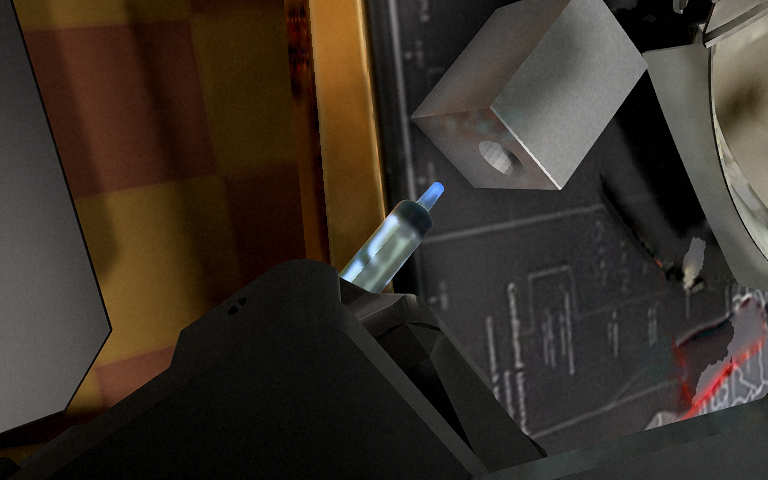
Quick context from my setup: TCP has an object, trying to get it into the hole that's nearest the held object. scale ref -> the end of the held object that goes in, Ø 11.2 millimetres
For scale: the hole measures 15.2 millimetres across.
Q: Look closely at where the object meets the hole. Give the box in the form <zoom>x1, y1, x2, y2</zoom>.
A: <zoom>290, 20, 610, 340</zoom>
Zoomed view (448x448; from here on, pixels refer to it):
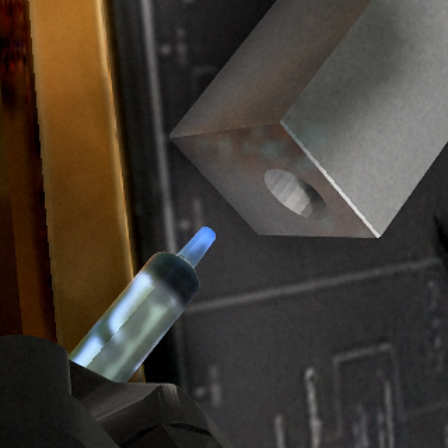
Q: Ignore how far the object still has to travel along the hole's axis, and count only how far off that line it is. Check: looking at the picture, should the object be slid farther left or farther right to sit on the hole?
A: Farther right
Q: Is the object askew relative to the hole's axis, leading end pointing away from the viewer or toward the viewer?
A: Away
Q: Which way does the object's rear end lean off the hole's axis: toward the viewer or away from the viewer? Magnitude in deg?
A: 13° toward
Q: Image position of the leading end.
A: [209, 232]
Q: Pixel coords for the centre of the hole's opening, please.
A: [295, 194]
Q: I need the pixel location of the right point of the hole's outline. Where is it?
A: [326, 217]
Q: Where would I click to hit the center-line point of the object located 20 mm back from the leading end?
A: [153, 300]
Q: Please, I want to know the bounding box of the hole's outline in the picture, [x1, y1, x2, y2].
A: [264, 168, 328, 219]
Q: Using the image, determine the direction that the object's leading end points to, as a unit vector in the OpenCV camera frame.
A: [0.57, -0.69, 0.46]
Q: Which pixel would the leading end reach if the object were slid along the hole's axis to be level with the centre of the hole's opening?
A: [259, 166]
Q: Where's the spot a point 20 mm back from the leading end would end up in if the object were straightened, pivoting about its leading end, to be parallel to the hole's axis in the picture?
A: [150, 309]
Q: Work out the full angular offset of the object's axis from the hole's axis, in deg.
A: 13
